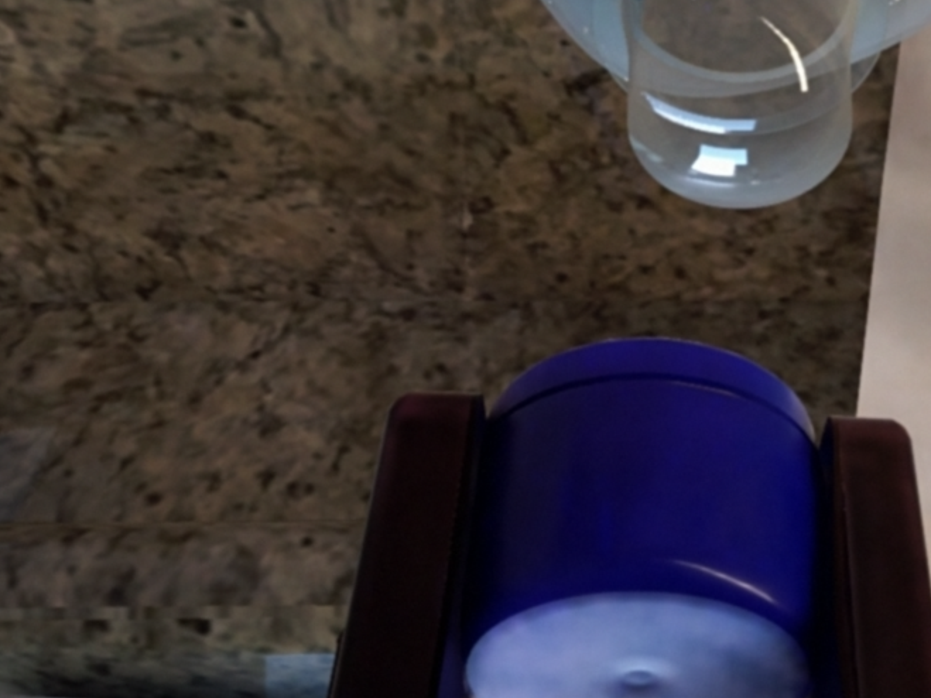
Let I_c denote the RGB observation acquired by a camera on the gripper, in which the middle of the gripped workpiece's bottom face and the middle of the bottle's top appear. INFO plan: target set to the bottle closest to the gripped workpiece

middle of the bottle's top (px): (739, 128)
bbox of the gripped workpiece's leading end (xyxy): [485, 332, 813, 527]
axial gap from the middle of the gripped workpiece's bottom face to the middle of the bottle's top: 30.8 mm
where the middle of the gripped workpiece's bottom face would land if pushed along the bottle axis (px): (665, 195)
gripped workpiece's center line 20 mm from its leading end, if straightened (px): (638, 656)

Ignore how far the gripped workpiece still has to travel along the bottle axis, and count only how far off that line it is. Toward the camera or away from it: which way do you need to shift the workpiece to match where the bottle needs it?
Toward
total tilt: 0 degrees
